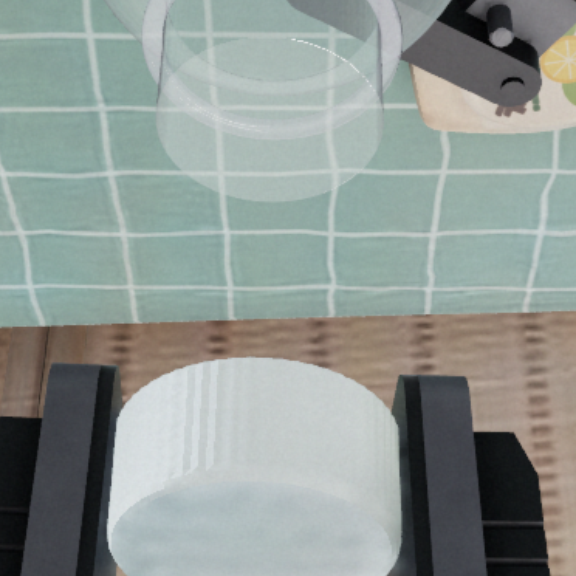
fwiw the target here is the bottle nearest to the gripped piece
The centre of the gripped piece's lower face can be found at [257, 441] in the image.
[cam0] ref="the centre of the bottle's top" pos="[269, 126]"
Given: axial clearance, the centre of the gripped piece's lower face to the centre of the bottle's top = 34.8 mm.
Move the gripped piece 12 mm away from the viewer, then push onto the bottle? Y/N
No. That move goes the wrong way. Shift the gripped piece 12 mm toward the viewer. Then guide it straight on.

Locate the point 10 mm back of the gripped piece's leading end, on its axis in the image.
[254, 522]

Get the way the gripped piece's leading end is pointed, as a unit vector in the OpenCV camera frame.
[0.02, -0.80, 0.59]

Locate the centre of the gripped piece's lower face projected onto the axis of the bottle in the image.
[263, 376]

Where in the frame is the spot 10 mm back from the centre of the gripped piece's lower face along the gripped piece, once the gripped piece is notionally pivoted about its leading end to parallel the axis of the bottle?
[255, 523]

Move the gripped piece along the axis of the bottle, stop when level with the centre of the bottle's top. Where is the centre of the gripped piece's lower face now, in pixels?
[263, 198]

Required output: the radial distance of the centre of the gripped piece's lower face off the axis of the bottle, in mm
12 mm

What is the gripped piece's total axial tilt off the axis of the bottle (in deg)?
1 degree
